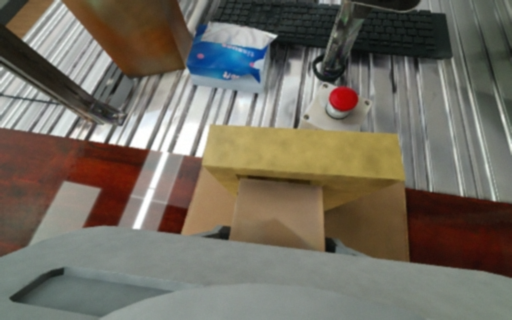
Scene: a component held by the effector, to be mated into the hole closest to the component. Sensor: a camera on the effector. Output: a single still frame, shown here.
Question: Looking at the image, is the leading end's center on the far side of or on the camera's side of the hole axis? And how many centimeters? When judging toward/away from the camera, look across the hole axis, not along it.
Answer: Can't tell exactly from this view: probably between 0.40 cm to the far side and 2.00 cm to the far side. A closer look or another angle would help.

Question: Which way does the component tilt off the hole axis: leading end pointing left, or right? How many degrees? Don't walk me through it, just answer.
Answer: Right, 1 degree

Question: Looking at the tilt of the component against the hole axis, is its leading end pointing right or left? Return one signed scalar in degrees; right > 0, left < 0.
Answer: 1

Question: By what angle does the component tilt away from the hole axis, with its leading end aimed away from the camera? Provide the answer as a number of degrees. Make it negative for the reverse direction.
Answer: 8

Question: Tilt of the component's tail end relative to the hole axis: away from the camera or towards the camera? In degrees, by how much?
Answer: Towards, 8 degrees

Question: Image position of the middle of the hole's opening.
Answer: (278, 187)

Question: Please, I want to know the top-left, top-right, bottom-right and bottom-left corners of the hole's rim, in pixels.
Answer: (235, 174), (328, 181), (309, 197), (245, 192)

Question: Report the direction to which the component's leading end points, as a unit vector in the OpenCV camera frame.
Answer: [0.13, -0.87, 0.47]

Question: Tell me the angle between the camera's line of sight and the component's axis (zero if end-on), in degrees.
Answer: 71 degrees

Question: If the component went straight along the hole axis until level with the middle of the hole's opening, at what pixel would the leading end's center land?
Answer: (278, 189)

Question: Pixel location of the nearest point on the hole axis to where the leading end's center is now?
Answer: (278, 193)
